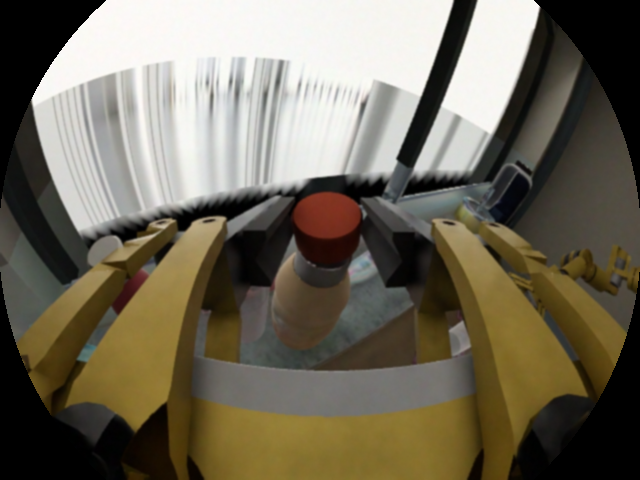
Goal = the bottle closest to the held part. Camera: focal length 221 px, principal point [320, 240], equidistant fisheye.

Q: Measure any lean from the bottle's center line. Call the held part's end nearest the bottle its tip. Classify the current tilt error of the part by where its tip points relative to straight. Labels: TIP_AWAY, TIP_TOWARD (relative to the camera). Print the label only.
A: TIP_AWAY

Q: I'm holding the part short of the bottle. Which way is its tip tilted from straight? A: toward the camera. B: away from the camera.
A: B

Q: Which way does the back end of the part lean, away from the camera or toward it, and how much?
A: Toward the camera, 8 degrees.

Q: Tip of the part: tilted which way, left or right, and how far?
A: 12° to the right

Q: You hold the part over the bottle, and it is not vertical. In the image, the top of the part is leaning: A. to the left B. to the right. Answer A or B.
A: A

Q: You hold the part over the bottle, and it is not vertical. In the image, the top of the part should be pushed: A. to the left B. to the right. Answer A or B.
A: B

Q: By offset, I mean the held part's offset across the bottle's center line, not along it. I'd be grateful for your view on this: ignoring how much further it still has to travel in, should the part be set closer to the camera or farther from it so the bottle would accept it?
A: closer

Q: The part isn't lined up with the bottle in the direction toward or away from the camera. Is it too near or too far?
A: Too far

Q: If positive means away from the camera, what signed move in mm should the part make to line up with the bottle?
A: -3.8 mm

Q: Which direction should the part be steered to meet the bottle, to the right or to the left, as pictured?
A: It should be steered to the right.
